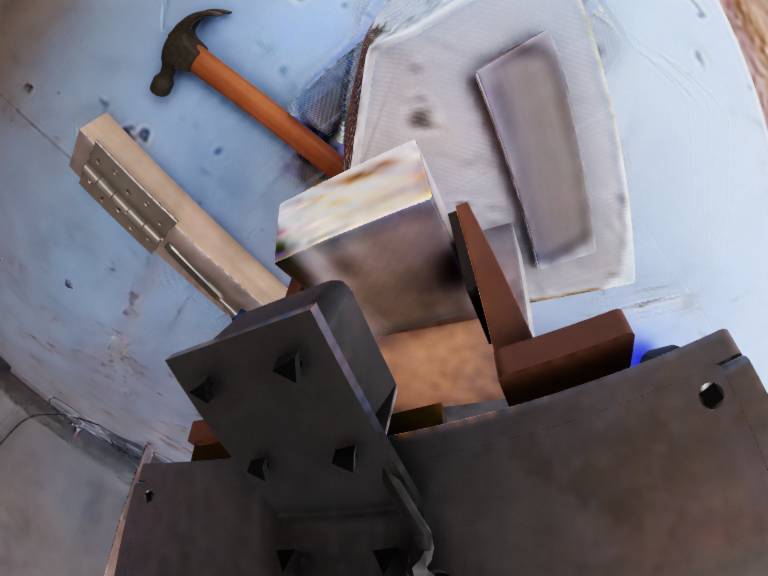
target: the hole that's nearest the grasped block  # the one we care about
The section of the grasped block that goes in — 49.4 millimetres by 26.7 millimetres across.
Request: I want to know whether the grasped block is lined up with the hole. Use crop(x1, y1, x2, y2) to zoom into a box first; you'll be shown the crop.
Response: crop(190, 40, 530, 380)
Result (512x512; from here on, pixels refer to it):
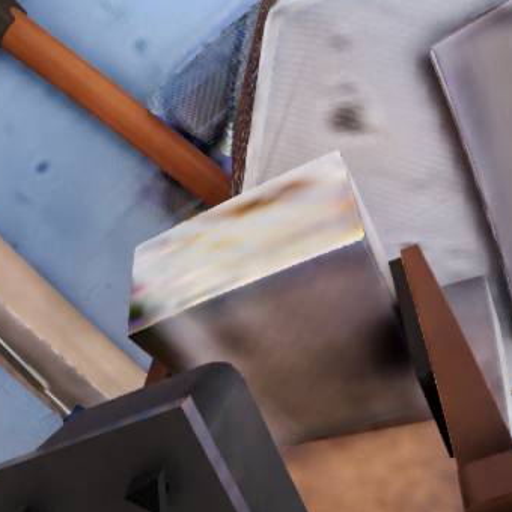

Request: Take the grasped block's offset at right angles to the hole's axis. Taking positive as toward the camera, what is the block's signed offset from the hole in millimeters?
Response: +1.7 mm

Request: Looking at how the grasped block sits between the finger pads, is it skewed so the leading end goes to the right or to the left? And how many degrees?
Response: 1° left

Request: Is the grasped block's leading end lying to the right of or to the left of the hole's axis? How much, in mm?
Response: 2.7 mm left

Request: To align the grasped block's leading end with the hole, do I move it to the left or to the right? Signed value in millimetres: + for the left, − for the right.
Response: -2.7

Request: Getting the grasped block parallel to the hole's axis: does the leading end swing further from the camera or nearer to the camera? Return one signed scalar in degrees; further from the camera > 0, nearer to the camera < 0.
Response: -18

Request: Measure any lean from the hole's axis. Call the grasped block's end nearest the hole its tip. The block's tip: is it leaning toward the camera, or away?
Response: away

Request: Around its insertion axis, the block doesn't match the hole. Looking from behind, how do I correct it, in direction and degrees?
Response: Clockwise by 9°

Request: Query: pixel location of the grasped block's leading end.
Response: (344, 392)

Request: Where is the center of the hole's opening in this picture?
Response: (356, 395)

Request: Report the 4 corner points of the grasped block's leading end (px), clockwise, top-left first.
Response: (262, 379), (415, 327), (438, 406), (270, 457)

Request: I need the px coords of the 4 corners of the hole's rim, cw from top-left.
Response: (282, 378), (445, 337), (449, 416), (264, 453)

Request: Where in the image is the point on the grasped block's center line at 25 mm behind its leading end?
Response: (311, 347)

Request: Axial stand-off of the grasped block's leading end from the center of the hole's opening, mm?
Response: 4.5 mm

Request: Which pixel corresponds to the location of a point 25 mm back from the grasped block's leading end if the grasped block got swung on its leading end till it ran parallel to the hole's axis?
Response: (306, 326)

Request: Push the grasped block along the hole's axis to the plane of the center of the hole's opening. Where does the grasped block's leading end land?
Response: (350, 403)

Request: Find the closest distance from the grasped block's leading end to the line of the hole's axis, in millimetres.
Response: 3.2
